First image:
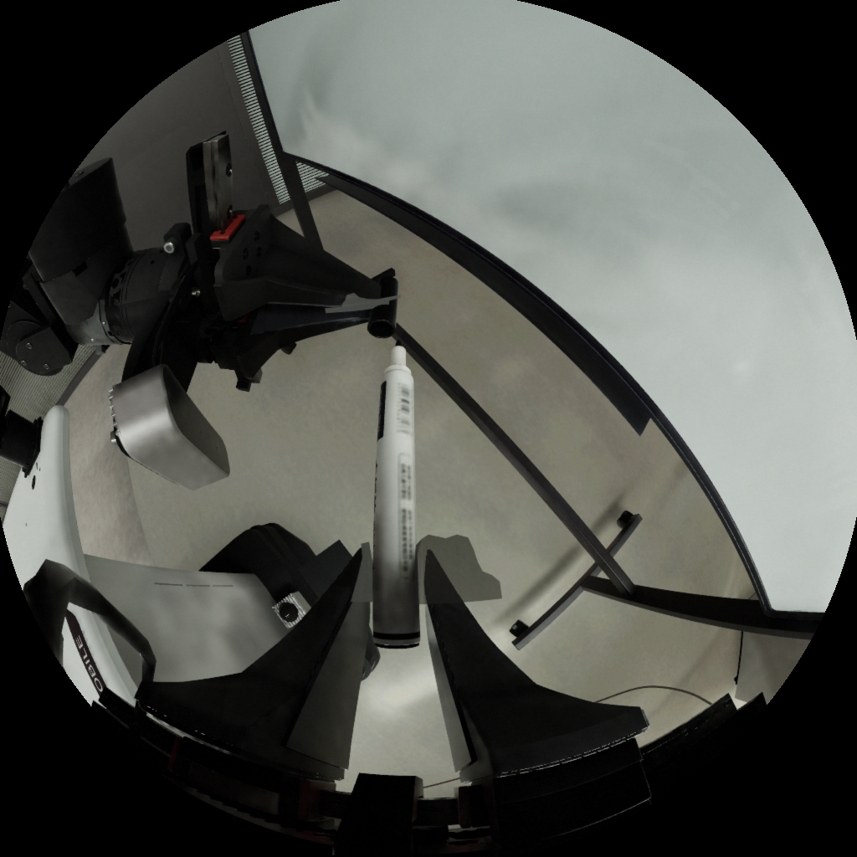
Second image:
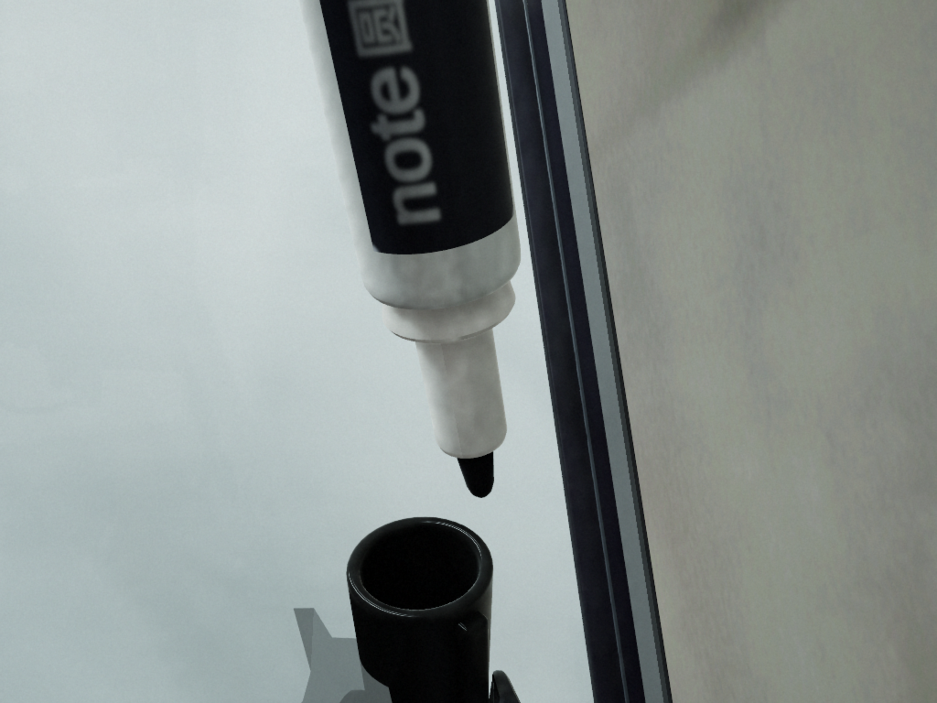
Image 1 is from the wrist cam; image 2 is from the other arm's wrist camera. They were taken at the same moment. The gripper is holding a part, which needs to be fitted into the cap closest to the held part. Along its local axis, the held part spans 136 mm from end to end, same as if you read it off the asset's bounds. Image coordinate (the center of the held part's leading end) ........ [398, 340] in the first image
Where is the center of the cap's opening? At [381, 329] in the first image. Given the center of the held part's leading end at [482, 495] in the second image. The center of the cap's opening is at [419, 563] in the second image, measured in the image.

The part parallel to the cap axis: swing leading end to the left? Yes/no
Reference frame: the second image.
Yes
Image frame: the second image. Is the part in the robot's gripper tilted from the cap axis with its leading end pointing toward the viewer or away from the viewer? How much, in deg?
1 degree toward
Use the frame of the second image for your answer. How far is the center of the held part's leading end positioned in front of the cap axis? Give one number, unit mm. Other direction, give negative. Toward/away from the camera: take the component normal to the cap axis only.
-10
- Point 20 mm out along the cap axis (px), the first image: [377, 361]
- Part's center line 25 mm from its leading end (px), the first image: [397, 376]
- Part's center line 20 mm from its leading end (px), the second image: [453, 332]
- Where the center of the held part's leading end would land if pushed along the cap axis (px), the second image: [482, 496]
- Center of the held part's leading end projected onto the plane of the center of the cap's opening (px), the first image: [398, 340]
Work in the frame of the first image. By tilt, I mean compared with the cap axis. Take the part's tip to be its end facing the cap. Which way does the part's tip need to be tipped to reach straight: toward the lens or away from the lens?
Toward the lens, by 8°.
